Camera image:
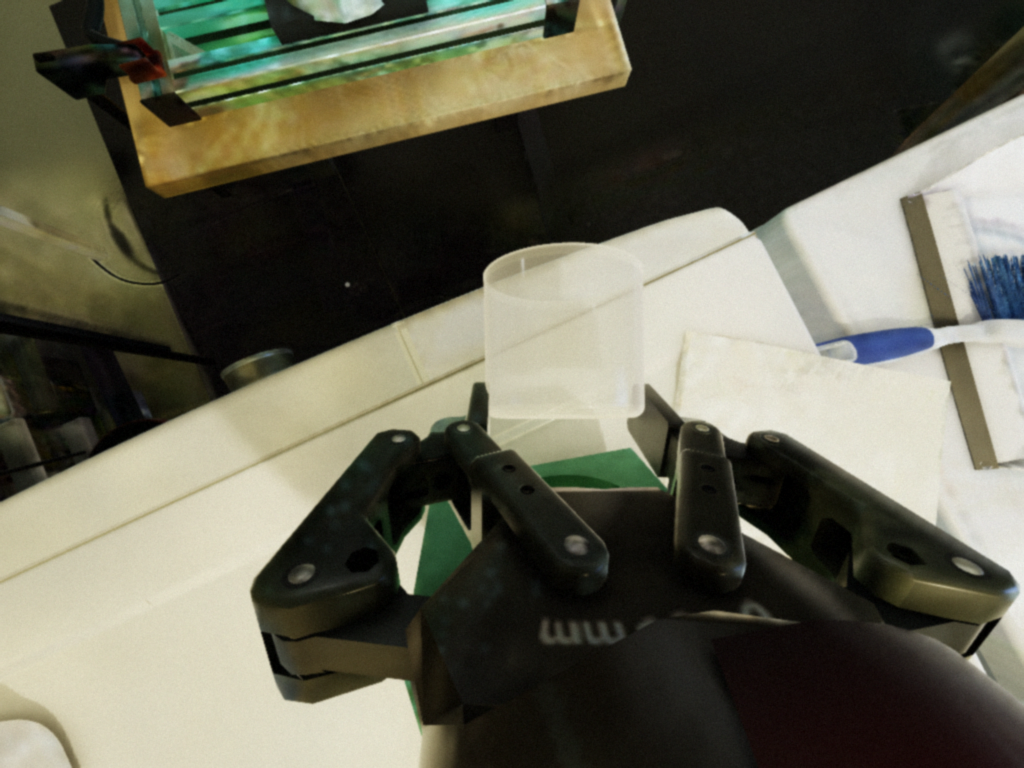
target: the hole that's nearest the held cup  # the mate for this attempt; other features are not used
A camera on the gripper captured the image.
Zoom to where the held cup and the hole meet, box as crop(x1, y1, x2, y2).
crop(360, 140, 810, 590)
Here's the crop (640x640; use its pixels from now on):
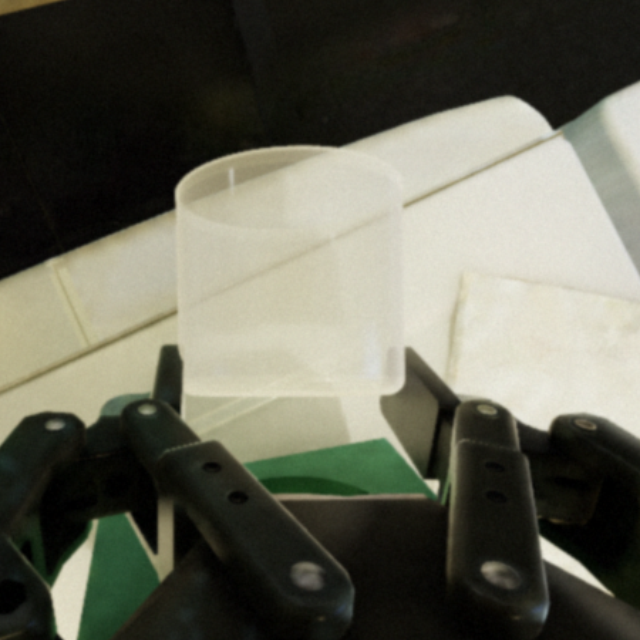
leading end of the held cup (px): (289, 395)
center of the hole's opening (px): (280, 542)
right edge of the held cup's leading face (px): (398, 394)
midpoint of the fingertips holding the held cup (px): (281, 368)
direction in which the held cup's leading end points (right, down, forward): [0.00, 0.99, -0.10]
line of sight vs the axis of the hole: 53°
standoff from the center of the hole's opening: 35.0 mm
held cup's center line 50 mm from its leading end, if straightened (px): (268, 214)
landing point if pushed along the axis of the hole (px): (302, 503)
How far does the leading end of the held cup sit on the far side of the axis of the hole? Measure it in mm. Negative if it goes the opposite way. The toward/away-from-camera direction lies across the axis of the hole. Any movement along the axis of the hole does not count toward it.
17.5
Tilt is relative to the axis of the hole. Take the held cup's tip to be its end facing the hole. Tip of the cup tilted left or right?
Left
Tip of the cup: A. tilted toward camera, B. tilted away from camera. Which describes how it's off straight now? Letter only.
A
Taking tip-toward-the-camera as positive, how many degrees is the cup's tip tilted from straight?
24 degrees
